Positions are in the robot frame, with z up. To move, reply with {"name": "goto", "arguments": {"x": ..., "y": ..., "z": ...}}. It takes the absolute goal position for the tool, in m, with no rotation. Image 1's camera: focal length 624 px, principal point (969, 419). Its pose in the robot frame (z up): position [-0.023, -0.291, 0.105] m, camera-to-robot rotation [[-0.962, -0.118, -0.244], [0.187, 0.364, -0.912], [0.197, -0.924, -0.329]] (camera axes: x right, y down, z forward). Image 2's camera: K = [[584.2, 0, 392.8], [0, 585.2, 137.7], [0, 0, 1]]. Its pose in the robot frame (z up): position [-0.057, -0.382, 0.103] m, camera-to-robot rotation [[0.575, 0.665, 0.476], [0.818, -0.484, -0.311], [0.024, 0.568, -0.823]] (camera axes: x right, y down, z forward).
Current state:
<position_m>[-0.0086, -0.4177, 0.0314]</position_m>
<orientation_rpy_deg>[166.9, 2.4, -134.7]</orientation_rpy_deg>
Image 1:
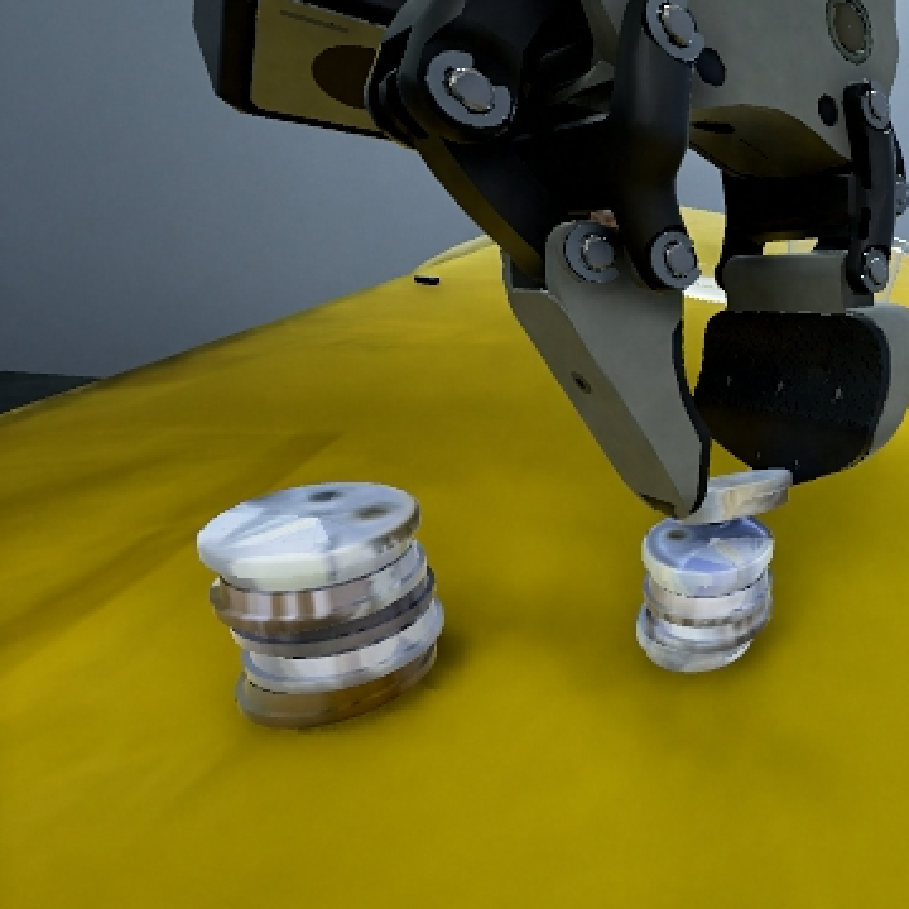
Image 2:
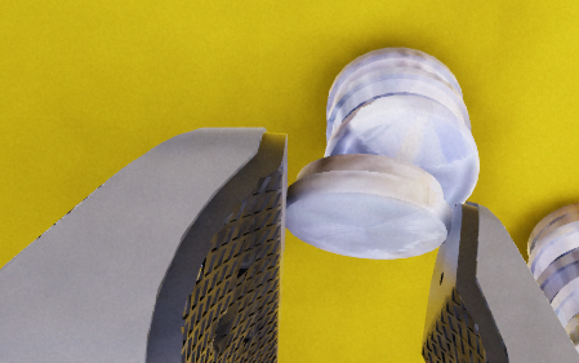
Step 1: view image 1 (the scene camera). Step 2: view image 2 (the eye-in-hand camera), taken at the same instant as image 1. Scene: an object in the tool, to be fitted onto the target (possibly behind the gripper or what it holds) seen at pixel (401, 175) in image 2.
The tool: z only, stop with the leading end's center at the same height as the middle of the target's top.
{"name": "goto", "arguments": {"x": -0.0086, "y": -0.4177, "z": 0.0265}}
